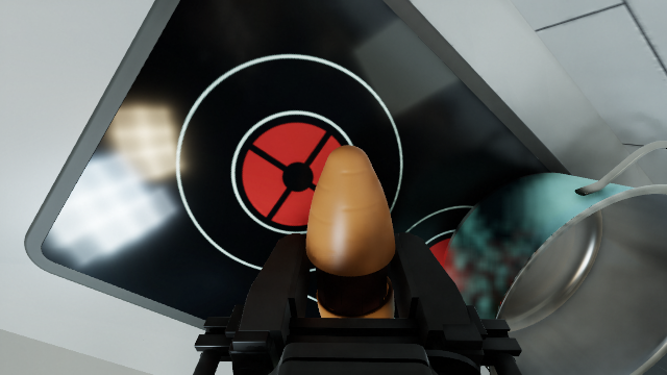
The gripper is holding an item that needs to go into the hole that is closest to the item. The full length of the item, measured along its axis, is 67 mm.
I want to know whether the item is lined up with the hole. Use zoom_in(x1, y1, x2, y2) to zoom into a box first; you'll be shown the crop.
zoom_in(210, 65, 520, 375)
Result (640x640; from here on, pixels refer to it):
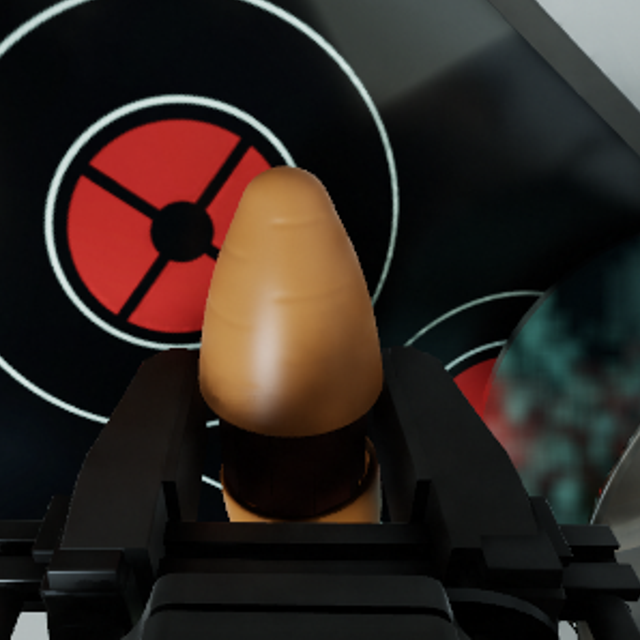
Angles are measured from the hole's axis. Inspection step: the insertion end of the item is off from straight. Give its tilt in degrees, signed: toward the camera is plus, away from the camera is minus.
-4.5°
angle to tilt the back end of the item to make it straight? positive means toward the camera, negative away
-4.5°
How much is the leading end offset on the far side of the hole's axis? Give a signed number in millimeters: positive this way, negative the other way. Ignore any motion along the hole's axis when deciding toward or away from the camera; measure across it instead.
-5
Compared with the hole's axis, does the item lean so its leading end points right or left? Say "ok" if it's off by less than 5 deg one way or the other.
left
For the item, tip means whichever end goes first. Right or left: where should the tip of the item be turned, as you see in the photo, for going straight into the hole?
right
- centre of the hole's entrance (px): (297, 460)
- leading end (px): (293, 458)
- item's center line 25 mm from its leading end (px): (290, 364)
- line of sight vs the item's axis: 46.9 deg
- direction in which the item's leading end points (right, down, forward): [0.05, 0.93, 0.38]
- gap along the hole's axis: 5 mm
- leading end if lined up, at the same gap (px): (294, 443)
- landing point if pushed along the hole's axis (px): (296, 475)
